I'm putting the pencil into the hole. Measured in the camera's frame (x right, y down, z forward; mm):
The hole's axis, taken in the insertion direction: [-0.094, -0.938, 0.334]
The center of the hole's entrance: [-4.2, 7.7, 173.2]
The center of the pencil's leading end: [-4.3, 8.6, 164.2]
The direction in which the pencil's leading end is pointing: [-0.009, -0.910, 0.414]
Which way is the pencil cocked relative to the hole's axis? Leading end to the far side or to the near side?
far side
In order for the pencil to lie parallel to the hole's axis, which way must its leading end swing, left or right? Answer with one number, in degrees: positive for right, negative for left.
-5
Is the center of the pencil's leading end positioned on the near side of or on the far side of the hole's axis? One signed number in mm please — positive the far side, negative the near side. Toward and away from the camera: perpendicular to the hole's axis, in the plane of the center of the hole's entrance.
-8
